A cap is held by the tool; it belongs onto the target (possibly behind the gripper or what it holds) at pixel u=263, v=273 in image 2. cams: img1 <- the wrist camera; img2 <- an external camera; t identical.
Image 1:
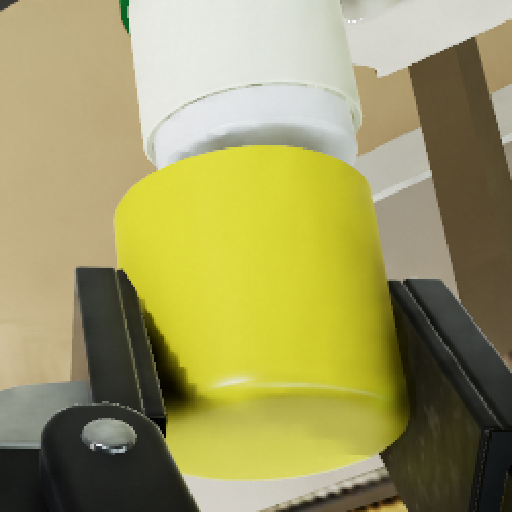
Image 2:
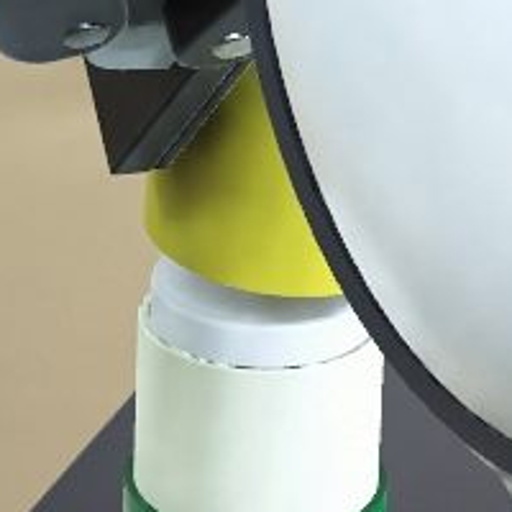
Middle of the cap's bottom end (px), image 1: (240, 211)
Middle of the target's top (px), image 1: (258, 172)
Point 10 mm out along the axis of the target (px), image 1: (269, 246)
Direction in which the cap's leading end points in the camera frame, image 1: [-0.02, -0.86, 0.51]
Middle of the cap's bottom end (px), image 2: (283, 226)
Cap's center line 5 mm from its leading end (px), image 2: (287, 187)
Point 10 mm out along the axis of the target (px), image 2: (266, 192)
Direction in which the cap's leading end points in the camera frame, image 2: [-0.11, 0.88, 0.47]
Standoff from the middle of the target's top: 4.9 mm
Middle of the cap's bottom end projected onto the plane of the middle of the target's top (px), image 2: (282, 266)
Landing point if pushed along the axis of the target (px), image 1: (235, 176)

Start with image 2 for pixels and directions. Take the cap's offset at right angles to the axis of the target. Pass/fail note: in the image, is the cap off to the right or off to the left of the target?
Off to the right

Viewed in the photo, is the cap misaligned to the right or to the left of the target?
Right

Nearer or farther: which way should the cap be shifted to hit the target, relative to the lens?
Nearer

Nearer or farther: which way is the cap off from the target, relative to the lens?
Farther

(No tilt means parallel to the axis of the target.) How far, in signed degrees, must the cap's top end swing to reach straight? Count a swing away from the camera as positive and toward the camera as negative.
+3°

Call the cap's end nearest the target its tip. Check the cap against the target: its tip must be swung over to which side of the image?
Right

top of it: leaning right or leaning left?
right
